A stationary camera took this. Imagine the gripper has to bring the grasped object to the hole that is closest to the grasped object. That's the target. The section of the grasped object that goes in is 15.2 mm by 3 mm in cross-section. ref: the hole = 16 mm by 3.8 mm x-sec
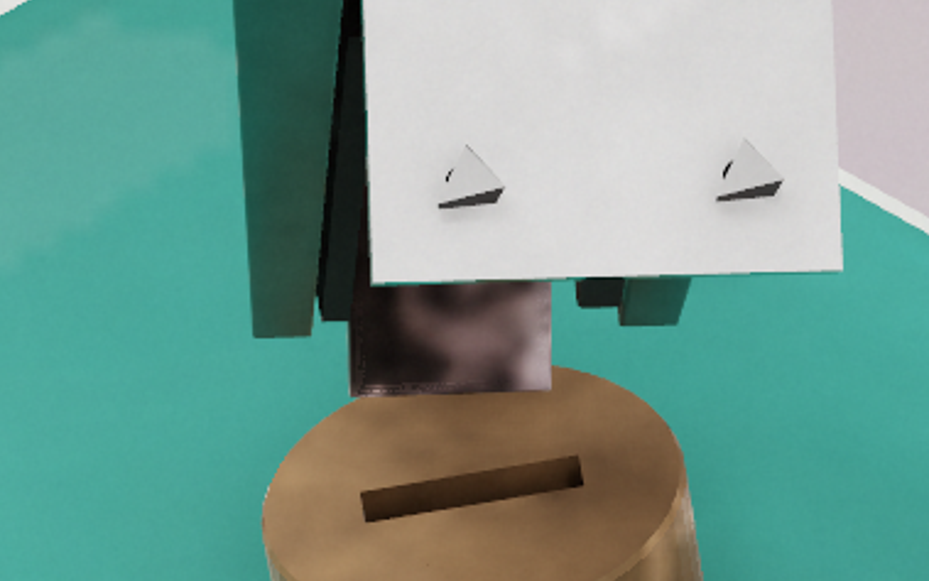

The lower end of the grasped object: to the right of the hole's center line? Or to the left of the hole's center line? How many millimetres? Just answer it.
Left, 0.3 mm
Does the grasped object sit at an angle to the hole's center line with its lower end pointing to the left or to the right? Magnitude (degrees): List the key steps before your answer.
Lower end at (449, 390)
10 mm back along its center line: (448, 256)
If it were straight, that would be at (429, 278)
The difference has a component of 22.1 px to the right
At about 13.97 px/mm, that's 22.1 / 13.97 = 1.6 mm
Its tail end leans asin(1.6 / 10) = 9° that way, so its lower end points to the left
Answer: Left, 9 degrees
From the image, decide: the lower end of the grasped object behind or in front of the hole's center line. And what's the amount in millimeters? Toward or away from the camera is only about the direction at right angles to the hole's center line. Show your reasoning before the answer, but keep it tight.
Lower end at (449, 390), hole at (471, 489)
Gap along the axis ≈ 5.2 mm
Pushed straight in, it lands at (459, 447)
Its miss has a component of 43.4 px away from the viewer
Scale that way ≈ 8.28 px/mm
Offset = 43.4 / 8.28 = 5.2 mm
Answer: Behind, 5.2 mm
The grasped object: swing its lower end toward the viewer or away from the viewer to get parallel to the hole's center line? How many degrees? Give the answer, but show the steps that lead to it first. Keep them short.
If it were straight, the grasped object would be seen about 54° from end-on
It's seen about 74° from end-on
Its tail end leans 74 - 54 = 20° away from the viewer, so its lower end points toward the viewer
Answer: Away, 20 degrees
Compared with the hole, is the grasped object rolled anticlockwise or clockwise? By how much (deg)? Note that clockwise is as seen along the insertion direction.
Anticlockwise, 2 degrees
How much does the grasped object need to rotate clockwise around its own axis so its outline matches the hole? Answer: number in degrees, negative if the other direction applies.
+2
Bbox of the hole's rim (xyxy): [360, 454, 584, 523]
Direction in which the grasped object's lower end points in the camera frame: [0.02, 0.97, 0.25]
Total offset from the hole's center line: 5.2 mm
